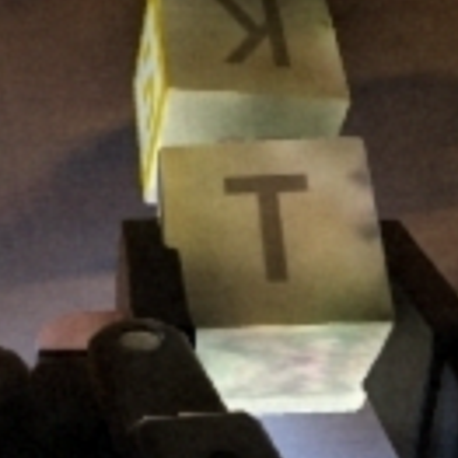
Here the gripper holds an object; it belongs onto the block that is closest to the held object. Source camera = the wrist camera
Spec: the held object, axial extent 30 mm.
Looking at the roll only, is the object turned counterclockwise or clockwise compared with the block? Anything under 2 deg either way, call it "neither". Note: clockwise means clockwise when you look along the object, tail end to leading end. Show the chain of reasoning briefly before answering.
Across its leading end, its midline runs from (155, 199) to (349, 191)
Matched to the block, that would run from (156, 192) to (346, 198)
So it's rolled about 8° counterclockwise
Answer: Counterclockwise
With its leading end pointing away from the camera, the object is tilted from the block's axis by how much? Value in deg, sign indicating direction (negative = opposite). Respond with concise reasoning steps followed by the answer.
If it were straight, the object would be seen about 51° from end-on
It's seen about 57° from end-on
Its tail end leans 57 - 51 = 6° farther from the camera, so its leading end points closer to the camera
Answer: -6
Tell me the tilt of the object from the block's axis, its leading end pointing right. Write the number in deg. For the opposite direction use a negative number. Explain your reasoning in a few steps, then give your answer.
Leading end at (252, 195)
30 mm back along its center line: (272, 371)
If it were straight, that would be at (275, 361)
The difference has a component of 4.4 px left
At about 7.21 px/mm, that's 4.4 / 7.21 = 0.6 mm
Its tail end leans asin(0.6 / 30) = 1° that way, so its leading end points right
Answer: 1
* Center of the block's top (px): (242, 156)
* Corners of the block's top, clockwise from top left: (166, 88), (355, 97), (309, 215), (142, 208)
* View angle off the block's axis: 49 deg
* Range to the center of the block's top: 18.9 cm
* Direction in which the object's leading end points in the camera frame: [-0.01, -0.84, 0.54]
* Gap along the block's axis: 10.4 mm
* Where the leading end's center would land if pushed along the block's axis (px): (245, 145)
